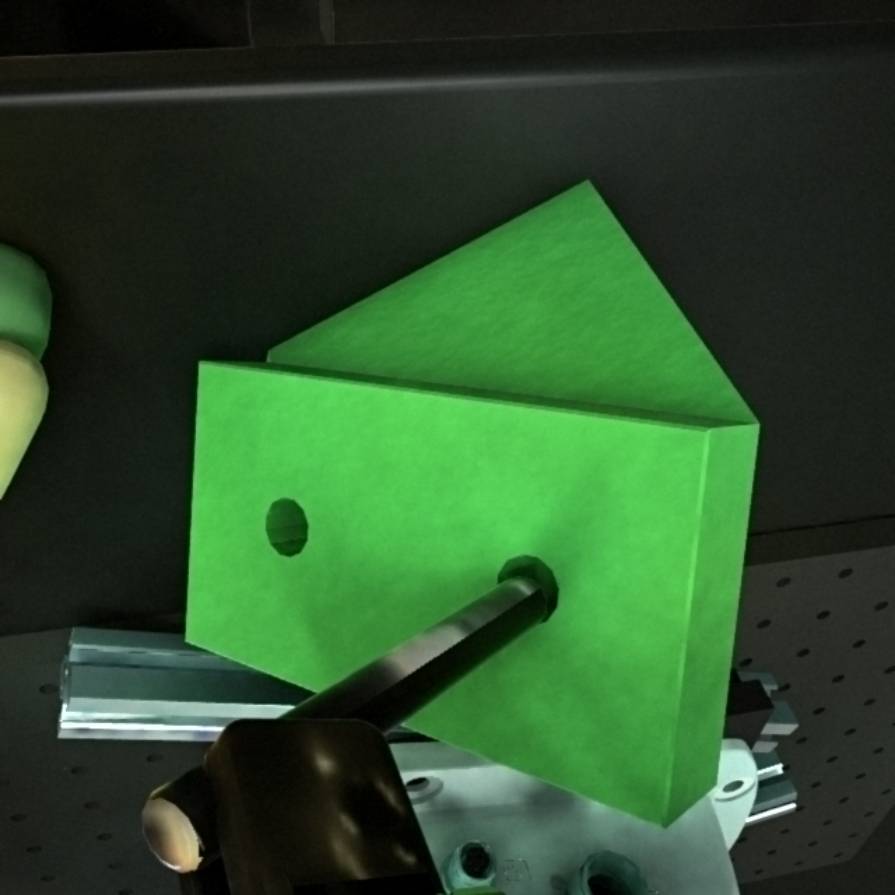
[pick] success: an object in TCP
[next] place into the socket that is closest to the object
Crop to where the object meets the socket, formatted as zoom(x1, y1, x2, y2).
zoom(410, 480, 630, 700)
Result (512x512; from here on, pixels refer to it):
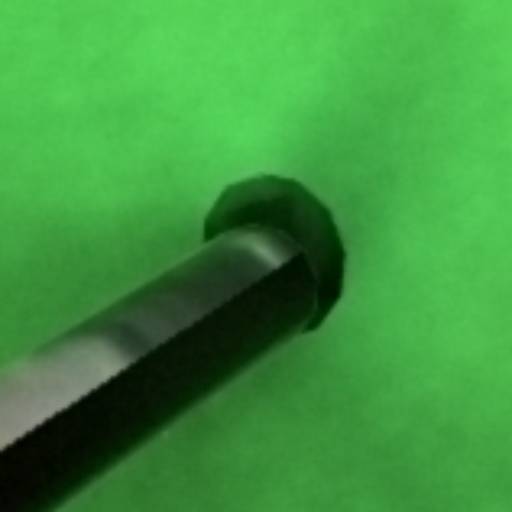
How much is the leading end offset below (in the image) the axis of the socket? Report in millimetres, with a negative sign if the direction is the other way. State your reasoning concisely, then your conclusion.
Leading end at (271, 276), socket at (271, 256)
Gap along the axis ≈ 1.2 mm
Pushed straight in, it lands at (279, 274)
Its miss has a component of 19.8 px toward the bottom of the picture
Scale that way ≈ 12.72 px/mm
Offset = 19.8 / 12.72 = 1.6 mm
Answer: 1.6
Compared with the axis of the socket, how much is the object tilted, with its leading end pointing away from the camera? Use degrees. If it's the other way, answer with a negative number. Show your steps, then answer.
Leading end at (271, 276)
30 mm back along its center line: (79, 403)
If it were straight, that would be at (39, 352)
The difference has a component of 20.8 px nearer to the camera
At about 11.26 px/mm, that's 20.8 / 11.26 = 1.8 mm
Its tail end leans asin(1.8 / 30) = 3° that way, so its leading end points further from the camera
Answer: 3
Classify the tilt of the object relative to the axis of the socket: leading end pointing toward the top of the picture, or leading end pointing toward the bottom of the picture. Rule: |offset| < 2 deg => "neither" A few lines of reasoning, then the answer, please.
Leading end at (271, 276)
30 mm back along its center line: (79, 403)
If it were straight, that would be at (39, 352)
The difference has a component of 61.3 px toward the bottom of the picture
At about 14.85 px/mm, that's 61.3 / 14.85 = 4.1 mm
Its tail end leans asin(4.1 / 30) = 8° that way, so its leading end points toward the top of the picture
Answer: up
